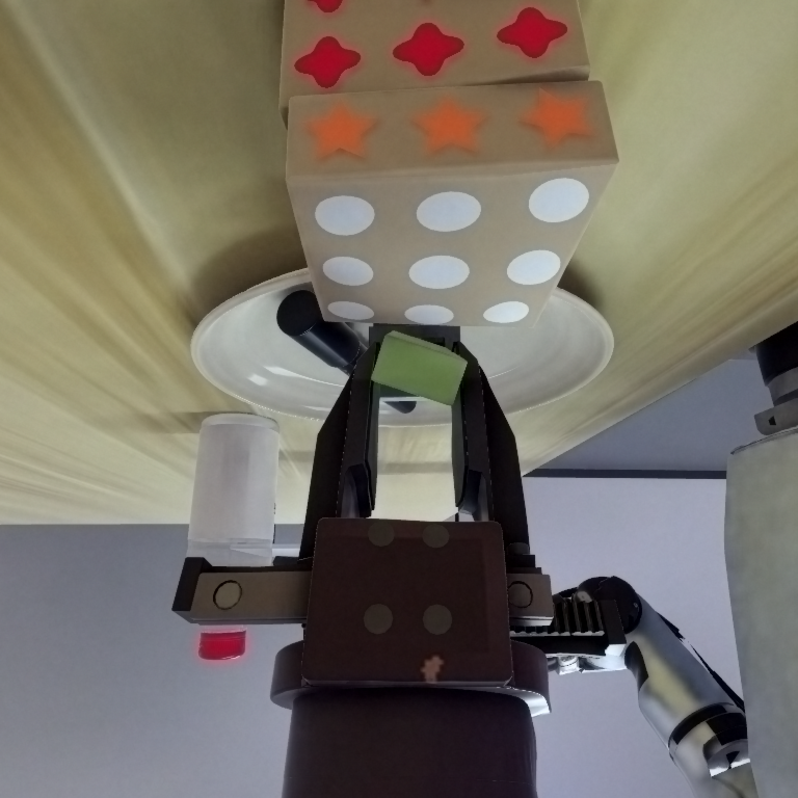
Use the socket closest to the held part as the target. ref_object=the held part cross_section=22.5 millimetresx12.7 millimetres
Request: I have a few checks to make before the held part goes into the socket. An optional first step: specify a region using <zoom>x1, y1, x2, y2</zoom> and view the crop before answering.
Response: <zoom>310, 230, 490, 410</zoom>
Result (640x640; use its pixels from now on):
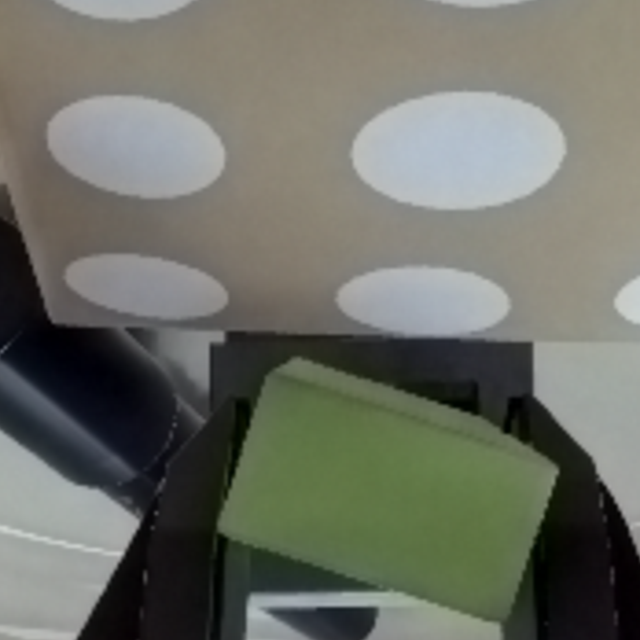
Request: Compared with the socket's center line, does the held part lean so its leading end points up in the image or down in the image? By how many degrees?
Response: Up, 12°
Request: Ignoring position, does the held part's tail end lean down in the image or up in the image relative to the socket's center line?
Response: Down
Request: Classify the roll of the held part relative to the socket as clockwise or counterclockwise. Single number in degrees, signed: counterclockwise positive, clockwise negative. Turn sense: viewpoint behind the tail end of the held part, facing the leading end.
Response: -19
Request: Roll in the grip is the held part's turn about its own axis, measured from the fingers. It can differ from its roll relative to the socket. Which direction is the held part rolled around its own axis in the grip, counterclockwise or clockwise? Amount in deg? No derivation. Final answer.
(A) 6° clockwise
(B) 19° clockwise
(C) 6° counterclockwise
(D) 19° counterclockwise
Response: B
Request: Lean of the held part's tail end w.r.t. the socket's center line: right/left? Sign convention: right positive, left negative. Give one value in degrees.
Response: 1
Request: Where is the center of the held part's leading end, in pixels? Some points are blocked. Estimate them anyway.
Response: (372, 441)
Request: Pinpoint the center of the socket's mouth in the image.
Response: (376, 441)
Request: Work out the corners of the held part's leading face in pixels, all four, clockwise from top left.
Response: (294, 355), (486, 418), (450, 526), (259, 464)
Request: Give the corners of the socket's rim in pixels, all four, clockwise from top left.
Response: (271, 384), (479, 380), (481, 499), (273, 503)
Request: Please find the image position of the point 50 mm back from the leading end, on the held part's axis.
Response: (381, 475)
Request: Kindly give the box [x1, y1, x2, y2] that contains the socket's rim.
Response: [271, 380, 481, 503]
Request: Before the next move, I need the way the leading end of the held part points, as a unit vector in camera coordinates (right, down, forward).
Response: [0.01, -0.14, 0.99]
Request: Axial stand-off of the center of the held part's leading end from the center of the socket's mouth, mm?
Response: Can't tell exactly when looking along the axis: probably 0 to 6 mm. A side view would help.
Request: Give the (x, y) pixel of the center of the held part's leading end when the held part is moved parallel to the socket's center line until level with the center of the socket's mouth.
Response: (372, 444)
